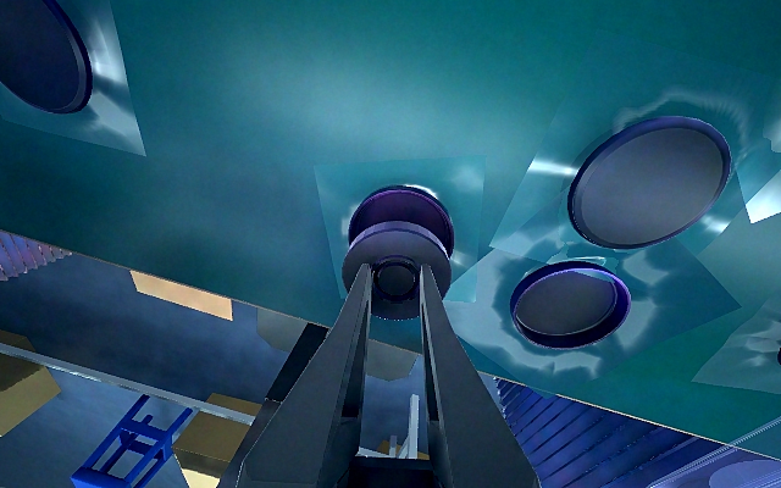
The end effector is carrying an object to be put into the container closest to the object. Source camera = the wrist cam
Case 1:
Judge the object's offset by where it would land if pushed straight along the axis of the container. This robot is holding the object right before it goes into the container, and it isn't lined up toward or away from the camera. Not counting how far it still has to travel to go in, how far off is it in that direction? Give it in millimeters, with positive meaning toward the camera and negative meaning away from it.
-8 mm
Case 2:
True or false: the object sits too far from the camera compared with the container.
True
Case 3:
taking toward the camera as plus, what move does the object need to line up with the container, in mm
+8 mm
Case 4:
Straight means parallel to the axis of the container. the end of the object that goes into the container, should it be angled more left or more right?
right
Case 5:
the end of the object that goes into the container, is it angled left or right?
left
